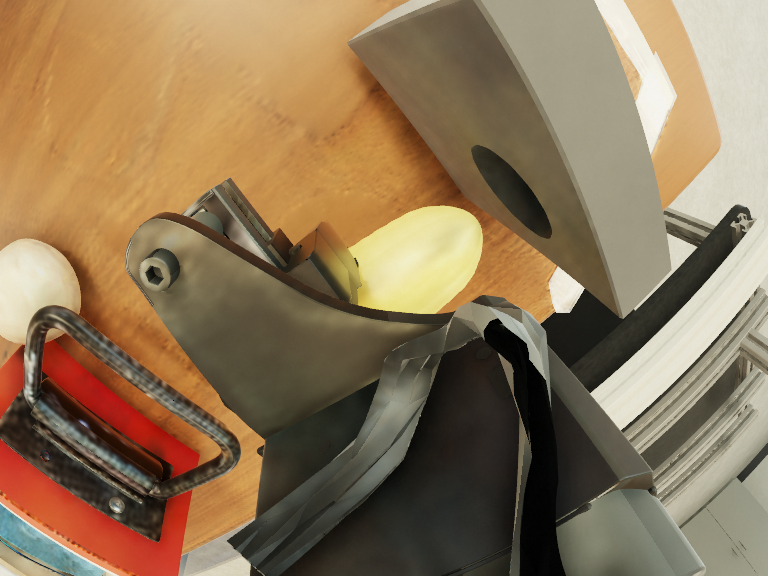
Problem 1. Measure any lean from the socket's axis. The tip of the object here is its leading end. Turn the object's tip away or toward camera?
toward
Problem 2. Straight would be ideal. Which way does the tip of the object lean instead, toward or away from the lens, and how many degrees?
Away from the lens, 2°
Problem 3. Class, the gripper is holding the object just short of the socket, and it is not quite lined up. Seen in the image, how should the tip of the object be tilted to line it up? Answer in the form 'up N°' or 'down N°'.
up 3°
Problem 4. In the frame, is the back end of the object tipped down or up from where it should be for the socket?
up
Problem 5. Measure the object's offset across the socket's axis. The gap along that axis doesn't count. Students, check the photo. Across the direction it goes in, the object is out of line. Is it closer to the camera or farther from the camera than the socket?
Farther
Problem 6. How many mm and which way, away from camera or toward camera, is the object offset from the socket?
14.9 mm away from the camera.
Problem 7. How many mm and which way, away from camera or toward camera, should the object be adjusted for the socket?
14.9 mm toward the camera.
